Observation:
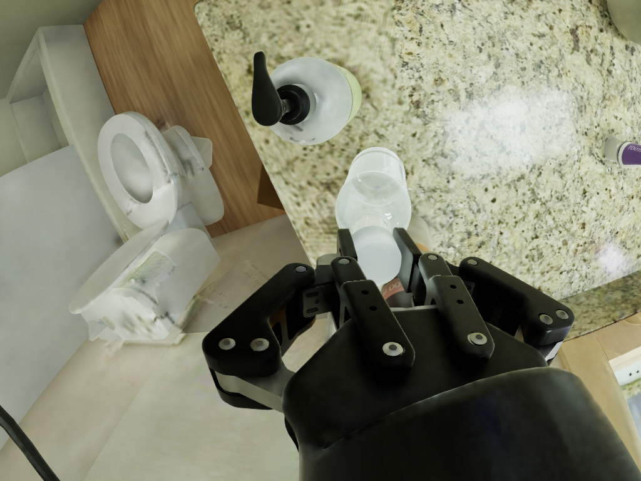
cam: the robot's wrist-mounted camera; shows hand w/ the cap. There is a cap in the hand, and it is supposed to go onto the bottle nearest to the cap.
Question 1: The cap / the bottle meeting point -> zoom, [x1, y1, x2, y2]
[310, 190, 410, 290]
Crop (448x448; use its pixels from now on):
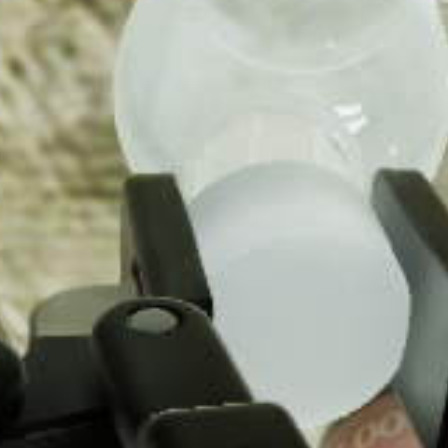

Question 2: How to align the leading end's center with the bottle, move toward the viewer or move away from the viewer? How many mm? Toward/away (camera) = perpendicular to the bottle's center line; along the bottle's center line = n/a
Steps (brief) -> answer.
Leading end at (272, 260), bottle at (266, 233)
Gap along the axis ≈ 16.8 mm
Pushed straight on, it lands at (280, 198)
Its miss has a component of 36.6 px toward the viewer
Scale that way ≈ 6.17 px/mm
Offset = 36.6 / 6.17 = 5.9 mm
Final answer: 5.9 mm away

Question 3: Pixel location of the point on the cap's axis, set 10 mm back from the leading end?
(287, 301)

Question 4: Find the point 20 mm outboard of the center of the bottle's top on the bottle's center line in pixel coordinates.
(255, 310)
